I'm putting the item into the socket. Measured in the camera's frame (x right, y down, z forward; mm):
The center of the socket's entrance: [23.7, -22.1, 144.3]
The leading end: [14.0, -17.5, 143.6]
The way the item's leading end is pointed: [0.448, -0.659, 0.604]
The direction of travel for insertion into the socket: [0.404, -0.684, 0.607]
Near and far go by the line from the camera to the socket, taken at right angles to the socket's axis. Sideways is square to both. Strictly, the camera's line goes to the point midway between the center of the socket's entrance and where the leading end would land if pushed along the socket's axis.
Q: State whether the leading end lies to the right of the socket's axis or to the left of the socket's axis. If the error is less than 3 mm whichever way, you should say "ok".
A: Left
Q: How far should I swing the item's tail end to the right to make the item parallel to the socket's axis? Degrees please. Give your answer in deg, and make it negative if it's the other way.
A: 3
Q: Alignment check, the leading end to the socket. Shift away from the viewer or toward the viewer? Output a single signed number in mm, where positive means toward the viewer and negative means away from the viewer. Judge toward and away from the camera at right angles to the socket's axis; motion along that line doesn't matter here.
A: 4
